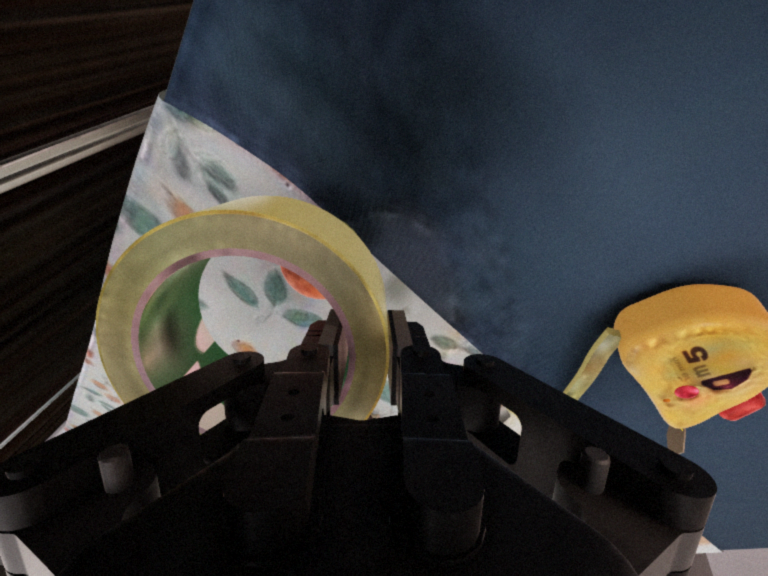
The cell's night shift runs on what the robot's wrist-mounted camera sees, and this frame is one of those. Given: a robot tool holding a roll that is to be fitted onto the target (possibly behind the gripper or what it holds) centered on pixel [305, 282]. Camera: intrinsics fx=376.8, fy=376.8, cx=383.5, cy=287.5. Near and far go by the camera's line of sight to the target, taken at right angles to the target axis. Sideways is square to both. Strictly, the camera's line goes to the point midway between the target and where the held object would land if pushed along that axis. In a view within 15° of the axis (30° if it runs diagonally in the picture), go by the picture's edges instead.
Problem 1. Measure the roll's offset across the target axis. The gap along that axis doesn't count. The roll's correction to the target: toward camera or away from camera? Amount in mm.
Away from camera, 5.5 mm.
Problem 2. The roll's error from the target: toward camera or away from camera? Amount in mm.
Toward camera, 5.5 mm.
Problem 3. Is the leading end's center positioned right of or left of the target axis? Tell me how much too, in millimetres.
left, 4.5 mm
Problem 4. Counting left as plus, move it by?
-4.5 mm
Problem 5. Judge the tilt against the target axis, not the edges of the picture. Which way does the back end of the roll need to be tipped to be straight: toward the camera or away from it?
The back end needs to be tipped away from the camera.
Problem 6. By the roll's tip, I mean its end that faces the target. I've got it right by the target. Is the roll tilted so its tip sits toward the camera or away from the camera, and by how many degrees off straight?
Tip away from the camera, 26°
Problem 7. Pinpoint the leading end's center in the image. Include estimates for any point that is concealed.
[277, 306]
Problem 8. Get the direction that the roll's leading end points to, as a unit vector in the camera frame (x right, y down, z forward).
[-0.02, -0.33, 0.94]
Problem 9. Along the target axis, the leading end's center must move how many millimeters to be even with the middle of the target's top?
27.8 mm
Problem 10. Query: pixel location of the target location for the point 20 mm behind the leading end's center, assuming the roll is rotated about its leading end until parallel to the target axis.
[256, 336]
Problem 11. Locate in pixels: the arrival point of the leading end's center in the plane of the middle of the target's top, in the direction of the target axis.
[302, 272]
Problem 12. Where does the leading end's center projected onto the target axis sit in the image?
[281, 317]
